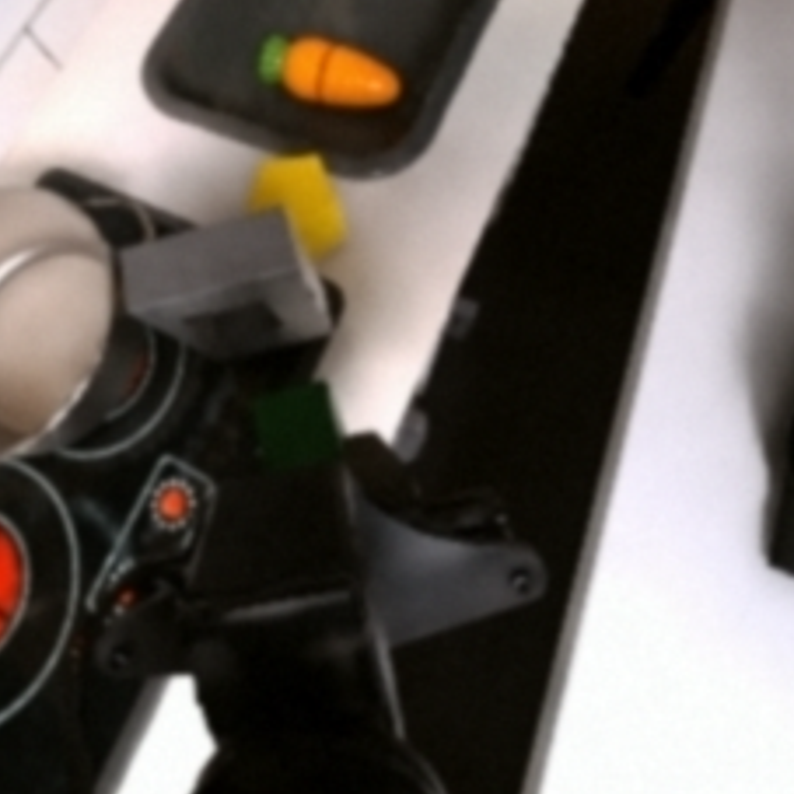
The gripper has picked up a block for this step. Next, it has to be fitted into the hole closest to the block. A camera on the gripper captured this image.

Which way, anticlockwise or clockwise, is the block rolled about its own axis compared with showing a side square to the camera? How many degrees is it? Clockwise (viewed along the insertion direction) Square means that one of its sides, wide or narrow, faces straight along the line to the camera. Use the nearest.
anticlockwise, 8°
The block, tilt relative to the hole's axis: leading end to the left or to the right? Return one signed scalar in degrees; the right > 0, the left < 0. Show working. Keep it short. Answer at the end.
Leading end at [297, 399]
20 mm back along its center line: [310, 456]
If it were straight, that would be at [309, 456]
The difference has a component of 0.0 px to the right
At about 2.87 px/mm, that's 0.0 / 2.87 = 0.0 mm
Its rear end leans asin(0.0 / 20) = 0° that way
Answer: 0
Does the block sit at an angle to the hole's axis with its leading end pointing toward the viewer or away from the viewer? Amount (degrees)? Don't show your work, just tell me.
away, 5°
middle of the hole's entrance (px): [237, 322]
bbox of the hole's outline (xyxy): [178, 297, 285, 343]
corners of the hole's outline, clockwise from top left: [178, 319], [261, 297], [285, 325], [217, 343]
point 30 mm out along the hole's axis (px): [251, 403]
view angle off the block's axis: 77°
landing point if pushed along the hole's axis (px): [280, 318]
